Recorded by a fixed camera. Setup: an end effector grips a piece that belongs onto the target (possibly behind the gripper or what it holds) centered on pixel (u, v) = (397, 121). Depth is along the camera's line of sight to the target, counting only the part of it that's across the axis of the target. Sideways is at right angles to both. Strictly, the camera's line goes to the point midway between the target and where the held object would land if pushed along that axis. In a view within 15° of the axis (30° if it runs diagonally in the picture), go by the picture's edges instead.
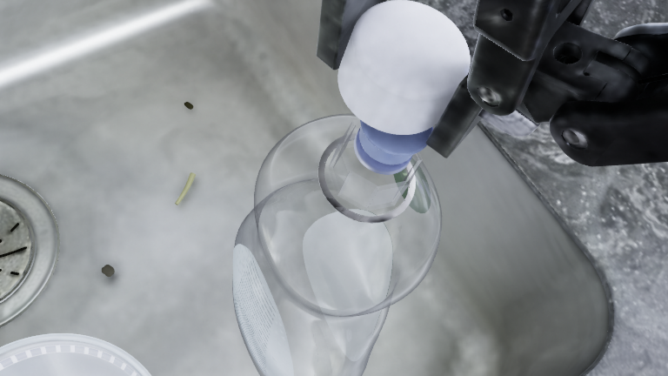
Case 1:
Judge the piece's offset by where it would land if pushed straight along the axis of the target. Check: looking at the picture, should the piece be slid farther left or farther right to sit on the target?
Farther right
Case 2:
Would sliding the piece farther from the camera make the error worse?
Yes
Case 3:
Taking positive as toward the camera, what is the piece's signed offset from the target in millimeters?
-9 mm
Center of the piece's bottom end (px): [393, 85]
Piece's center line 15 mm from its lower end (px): [410, 51]
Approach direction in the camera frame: [-0.20, 0.43, 0.88]
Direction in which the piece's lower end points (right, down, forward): [-0.20, 0.44, 0.88]
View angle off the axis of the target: 36°
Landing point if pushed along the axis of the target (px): [392, 89]
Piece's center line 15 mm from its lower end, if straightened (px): [410, 52]
